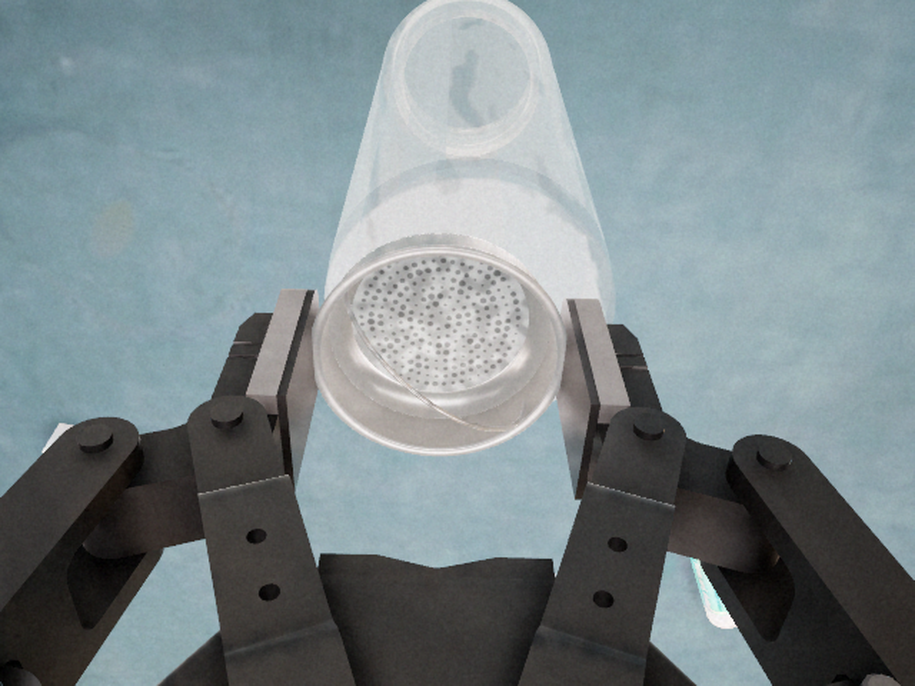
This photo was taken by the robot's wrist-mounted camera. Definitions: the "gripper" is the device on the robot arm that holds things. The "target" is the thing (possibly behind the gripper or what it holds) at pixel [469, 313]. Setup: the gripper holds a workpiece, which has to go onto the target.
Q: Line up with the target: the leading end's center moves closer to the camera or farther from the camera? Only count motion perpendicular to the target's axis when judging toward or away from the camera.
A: Farther
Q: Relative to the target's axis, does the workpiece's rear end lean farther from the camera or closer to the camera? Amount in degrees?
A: 0°
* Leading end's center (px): [440, 320]
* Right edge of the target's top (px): [615, 316]
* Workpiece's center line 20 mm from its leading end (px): [438, 376]
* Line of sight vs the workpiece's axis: 33°
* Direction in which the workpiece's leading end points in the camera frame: [-0.01, -0.57, 0.82]
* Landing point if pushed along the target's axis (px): [441, 296]
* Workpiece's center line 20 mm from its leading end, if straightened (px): [437, 376]
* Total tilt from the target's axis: 1°
